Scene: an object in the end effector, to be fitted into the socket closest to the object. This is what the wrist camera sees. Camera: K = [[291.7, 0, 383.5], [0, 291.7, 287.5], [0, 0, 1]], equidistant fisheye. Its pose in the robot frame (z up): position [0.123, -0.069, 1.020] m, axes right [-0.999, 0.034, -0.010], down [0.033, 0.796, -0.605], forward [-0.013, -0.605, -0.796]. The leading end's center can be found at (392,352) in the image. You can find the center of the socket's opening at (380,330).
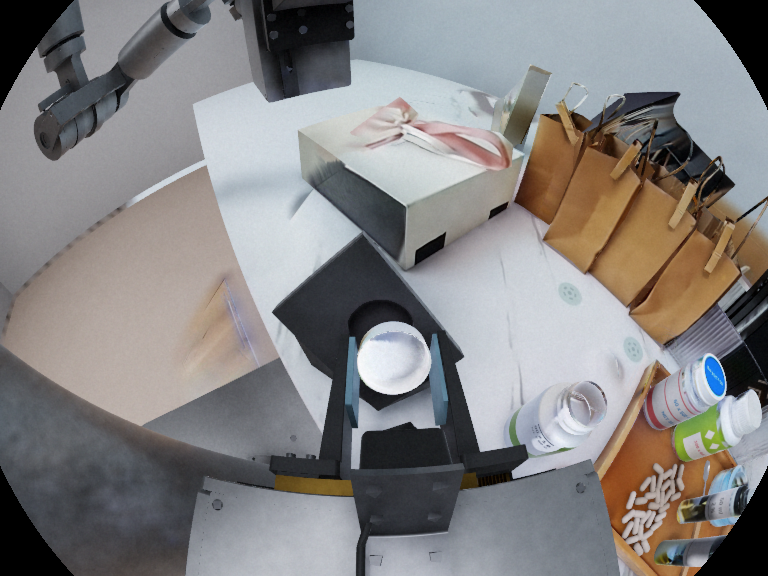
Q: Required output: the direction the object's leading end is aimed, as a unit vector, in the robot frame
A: [-0.01, -0.80, -0.60]
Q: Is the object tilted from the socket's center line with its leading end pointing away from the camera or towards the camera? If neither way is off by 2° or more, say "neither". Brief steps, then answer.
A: Leading end at (392,352)
10 mm back along its center line: (393,361)
If it were straight, that would be at (393,362)
The difference has a component of 1.2 px towards the camera
At about 1.52 px/mm, that's 1.2 / 1.52 = 0.8 mm
Its tail end leans asin(0.8 / 10) = 5° that way, so its leading end points away from the camera
=> Away
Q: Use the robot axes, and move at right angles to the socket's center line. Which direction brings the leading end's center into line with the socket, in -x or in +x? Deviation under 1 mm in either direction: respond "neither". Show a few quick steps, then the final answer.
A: Move right ≈ -6.3 mm, along [-1.00, -0.02, 0.02]
Move away from the camera ≈ -6.2 mm, along [-0.03, 0.53, -0.85]
x: -6.3 × -1.0 + -6.2 × -0.03 = 6.5 mm
=> +x
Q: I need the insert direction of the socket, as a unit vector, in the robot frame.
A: [0.00, -0.85, -0.53]
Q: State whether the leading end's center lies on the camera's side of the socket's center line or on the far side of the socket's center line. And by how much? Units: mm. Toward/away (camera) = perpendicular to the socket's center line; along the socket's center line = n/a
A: Far side, 6.2 mm
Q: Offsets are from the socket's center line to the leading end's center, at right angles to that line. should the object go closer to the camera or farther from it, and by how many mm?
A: closer to the camera, 6.2 mm
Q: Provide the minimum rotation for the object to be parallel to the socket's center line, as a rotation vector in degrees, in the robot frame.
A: [-5, 0, 0]
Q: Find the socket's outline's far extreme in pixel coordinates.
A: (382,358)
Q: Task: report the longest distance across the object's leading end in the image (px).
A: 67 px
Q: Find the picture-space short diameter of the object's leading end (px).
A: 59 px
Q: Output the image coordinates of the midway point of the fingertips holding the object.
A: (393,351)
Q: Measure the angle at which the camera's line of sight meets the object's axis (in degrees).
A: 29°
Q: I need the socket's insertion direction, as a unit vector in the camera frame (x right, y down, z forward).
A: [-0.02, -0.35, 0.94]
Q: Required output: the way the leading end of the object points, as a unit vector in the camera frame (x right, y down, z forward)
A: [-0.01, -0.27, 0.96]
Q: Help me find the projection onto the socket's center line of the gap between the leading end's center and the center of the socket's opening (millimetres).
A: 14.6 mm
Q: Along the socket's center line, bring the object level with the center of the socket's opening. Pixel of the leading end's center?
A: (391,339)
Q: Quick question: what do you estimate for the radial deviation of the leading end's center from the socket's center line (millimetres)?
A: 8.9 mm
